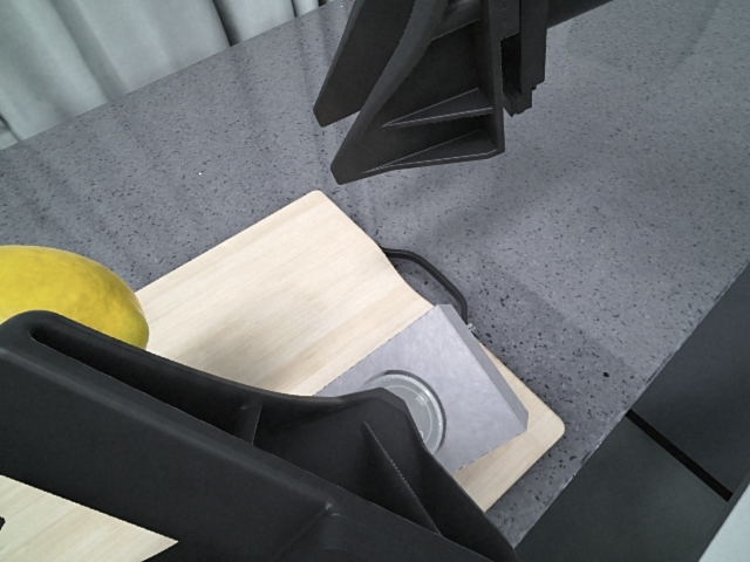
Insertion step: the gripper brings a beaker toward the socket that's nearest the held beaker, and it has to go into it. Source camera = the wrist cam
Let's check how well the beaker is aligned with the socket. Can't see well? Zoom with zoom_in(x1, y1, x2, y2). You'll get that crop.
zoom_in(330, 340, 530, 540)
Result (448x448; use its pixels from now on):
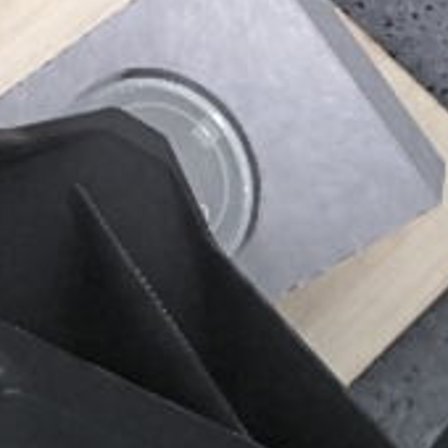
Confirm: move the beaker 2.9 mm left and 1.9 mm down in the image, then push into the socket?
Not yet. Tilt the beaker's back end 4 degrees right and 3 degrees up in the image, pivoting on its leading end. Then make that move, and guide it straight in.
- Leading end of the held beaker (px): x=158, y=175
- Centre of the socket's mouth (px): x=150, y=178
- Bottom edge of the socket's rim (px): x=151, y=291
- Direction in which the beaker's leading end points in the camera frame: [0.44, -0.01, 0.90]
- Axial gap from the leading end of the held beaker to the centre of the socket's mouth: 3.4 mm
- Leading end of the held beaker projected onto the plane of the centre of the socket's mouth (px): x=163, y=171
